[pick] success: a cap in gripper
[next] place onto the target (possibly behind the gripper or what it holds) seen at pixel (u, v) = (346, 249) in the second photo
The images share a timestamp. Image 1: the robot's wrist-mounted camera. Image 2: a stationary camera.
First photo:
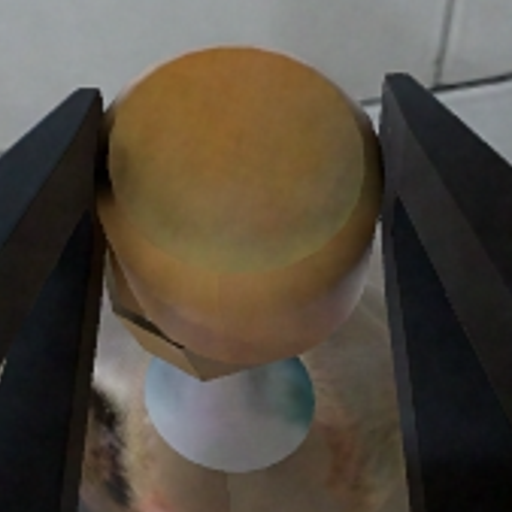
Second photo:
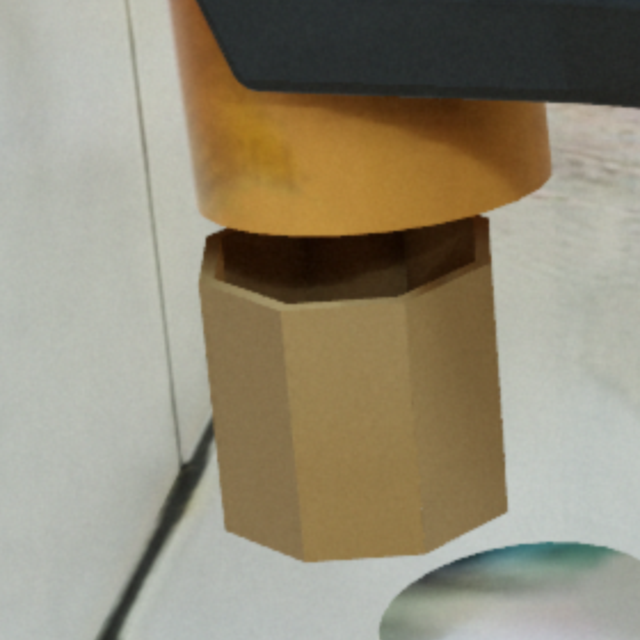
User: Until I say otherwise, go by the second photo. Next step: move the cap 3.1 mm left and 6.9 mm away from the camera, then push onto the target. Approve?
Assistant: No. That move goes the wrong way. Swing the cap's upper end 6° towards the camera, pivoting on its lower end. Shift the cap 3.1 mm left and 6.9 mm towards the camera. Then guide it straight on.

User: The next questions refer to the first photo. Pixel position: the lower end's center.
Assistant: x=246, y=246

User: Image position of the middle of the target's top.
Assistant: x=194, y=250

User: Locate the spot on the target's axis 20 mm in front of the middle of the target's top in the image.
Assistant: x=173, y=200

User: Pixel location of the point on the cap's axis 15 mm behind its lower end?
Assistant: x=248, y=203

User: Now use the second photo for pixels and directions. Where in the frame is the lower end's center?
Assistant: x=374, y=184

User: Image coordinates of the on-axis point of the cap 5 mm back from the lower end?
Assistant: x=369, y=133

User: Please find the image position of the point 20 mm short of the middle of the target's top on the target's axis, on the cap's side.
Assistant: x=328, y=44

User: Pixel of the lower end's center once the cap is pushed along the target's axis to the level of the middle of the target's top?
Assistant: x=377, y=218

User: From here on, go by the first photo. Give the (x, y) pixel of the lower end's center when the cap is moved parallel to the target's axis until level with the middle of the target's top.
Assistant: x=248, y=254

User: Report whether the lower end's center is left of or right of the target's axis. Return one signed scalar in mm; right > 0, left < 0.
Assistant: 6.9

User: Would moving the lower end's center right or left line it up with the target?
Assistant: Left

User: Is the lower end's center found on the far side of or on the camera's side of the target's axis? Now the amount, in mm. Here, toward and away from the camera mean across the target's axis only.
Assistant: 3.1 mm to the camera's side

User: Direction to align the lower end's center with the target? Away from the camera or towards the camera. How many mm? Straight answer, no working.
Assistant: 3.1 mm away
